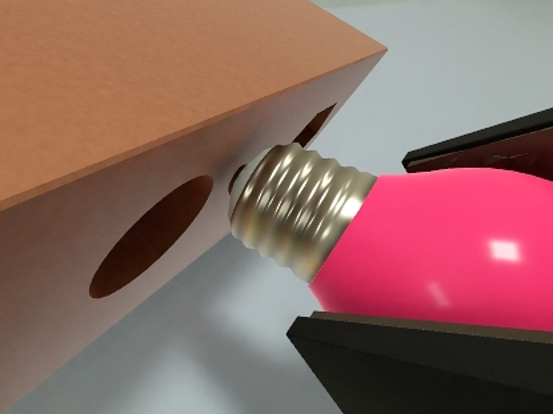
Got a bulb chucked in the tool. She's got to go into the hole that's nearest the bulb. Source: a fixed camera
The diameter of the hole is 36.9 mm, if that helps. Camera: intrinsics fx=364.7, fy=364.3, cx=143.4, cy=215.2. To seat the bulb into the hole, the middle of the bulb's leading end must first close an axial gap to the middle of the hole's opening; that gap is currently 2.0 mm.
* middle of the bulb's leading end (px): (234, 177)
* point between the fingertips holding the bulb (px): (394, 277)
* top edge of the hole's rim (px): (212, 178)
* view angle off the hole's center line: 76 degrees
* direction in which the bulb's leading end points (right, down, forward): [-0.76, -0.49, 0.42]
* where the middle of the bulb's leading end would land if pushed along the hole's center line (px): (227, 172)
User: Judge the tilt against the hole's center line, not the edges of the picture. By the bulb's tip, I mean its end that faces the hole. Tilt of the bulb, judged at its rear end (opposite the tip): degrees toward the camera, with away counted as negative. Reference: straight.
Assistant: 6°
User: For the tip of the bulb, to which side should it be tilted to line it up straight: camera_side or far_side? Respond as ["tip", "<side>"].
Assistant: ["tip", "camera_side"]
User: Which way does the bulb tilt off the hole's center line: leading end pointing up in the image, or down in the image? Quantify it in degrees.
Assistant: down, 12 degrees
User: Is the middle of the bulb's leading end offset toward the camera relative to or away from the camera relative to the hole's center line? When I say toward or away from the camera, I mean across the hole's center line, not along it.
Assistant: away
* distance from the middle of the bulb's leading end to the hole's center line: 23 mm
